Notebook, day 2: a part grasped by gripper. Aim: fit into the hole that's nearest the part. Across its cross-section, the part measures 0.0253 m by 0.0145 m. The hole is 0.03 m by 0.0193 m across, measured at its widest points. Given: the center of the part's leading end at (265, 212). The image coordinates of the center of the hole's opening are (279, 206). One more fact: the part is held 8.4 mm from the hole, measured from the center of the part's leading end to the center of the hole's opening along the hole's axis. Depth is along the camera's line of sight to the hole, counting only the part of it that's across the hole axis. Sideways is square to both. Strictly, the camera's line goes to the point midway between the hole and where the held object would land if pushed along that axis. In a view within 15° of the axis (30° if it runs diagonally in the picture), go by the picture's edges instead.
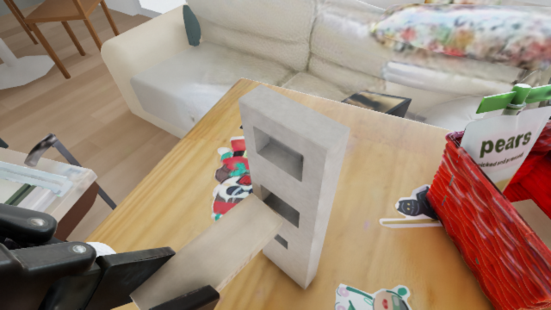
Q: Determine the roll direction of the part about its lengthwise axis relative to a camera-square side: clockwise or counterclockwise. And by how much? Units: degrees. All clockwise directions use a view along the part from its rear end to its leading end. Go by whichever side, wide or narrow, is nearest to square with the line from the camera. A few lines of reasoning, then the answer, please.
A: Across its leading end, its midline runs from (250, 198) to (281, 226)
Square to the camera, that would run from (251, 196) to (279, 228)
So it's rolled about 15° counterclockwise
Final answer: 15 deg counterclockwise

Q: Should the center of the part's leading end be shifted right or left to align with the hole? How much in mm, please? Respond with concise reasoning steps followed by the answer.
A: Leading end at (265, 212), hole at (279, 206)
Gap along the axis ≈ 8.4 mm
Pushed straight in, it lands at (274, 202)
Its miss has a component of 5.8 px left
Scale that way ≈ 1.67 px/mm
Offset = 5.8 / 1.67 = 3.5 mm
Final answer: 3.5 mm right

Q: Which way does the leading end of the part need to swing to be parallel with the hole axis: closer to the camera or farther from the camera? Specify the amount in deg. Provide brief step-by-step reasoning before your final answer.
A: If it were straight, the part would be seen about 71° from end-on
It's seen about 62° from end-on
Its rear end leans 71 - 62 = 9° closer to the camera, so its leading end points farther from the camera
Final answer: 9 deg closer

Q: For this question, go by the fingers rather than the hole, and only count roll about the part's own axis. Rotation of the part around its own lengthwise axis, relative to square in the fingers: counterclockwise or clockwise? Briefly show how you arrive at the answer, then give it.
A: Across its leading end, its midline runs from (250, 198) to (281, 226)
Square in the fingers, that would run from (250, 200) to (281, 224)
So it's rolled about 9° clockwise
Final answer: clockwise

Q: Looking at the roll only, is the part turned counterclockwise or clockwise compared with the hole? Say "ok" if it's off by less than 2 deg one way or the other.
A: clockwise

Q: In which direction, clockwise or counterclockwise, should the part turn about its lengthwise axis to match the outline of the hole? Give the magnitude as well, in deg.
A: 9 deg counterclockwise

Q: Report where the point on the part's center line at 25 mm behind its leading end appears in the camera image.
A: (234, 240)

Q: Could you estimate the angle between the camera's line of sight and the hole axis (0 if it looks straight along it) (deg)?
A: 68

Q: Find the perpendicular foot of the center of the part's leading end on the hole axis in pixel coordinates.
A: (270, 215)
